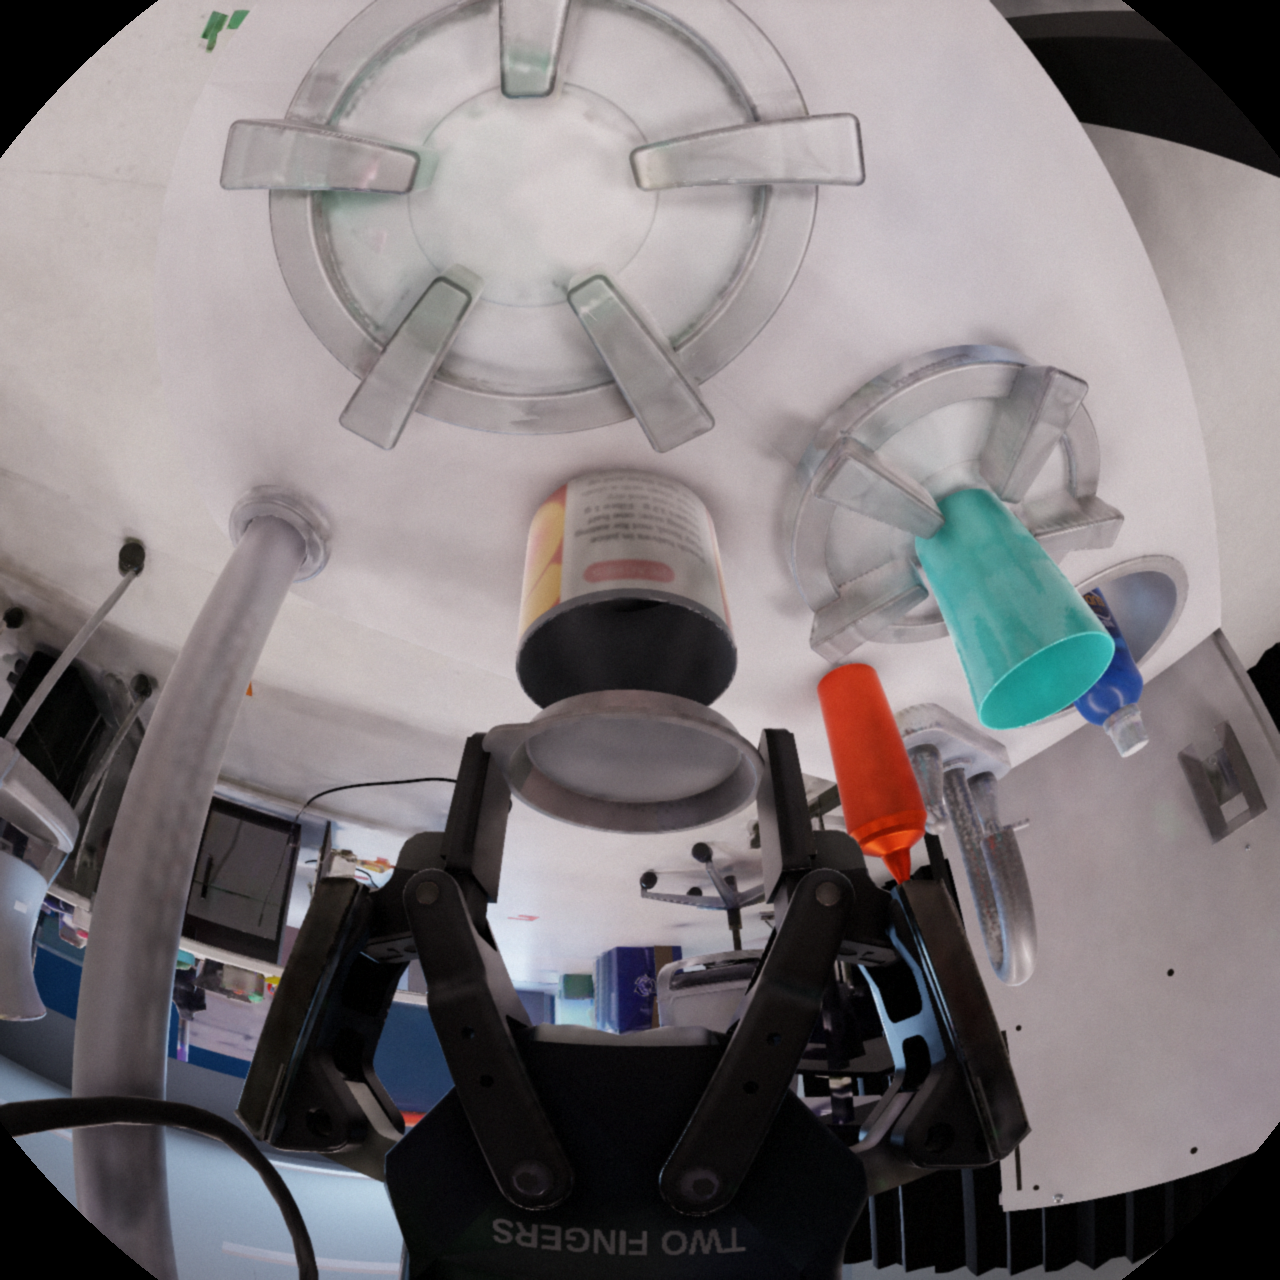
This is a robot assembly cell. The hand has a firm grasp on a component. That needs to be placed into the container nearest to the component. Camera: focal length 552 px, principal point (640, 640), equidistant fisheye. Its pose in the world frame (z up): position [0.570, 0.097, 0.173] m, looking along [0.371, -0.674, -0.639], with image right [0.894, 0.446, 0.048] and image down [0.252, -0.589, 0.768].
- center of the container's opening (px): (627, 674)
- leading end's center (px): (633, 754)
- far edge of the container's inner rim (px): (629, 729)
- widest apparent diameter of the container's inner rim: 215 px
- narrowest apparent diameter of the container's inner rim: 129 px
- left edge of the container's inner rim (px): (520, 678)
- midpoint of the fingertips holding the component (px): (631, 733)
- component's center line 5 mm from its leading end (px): (632, 771)
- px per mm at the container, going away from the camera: 2.1
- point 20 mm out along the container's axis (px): (630, 736)
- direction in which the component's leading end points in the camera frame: [0.04, -0.75, 0.66]
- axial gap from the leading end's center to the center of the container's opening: 25.2 mm
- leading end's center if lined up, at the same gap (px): (630, 754)
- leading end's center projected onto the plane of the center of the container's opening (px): (629, 674)
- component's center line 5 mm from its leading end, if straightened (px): (633, 771)
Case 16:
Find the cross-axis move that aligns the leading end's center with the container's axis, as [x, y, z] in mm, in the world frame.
[-0.4, -0.4, 0.0]
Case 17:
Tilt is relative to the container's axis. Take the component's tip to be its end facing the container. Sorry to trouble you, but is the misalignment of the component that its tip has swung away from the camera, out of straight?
Yes
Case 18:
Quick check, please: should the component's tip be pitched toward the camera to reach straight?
Yes
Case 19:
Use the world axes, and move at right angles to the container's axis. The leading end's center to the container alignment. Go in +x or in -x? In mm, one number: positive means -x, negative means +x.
0.4
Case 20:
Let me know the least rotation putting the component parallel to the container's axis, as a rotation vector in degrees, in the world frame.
[-1, 5, 0]
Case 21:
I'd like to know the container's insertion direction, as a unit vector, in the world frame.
[0.00, 0.00, -1.00]
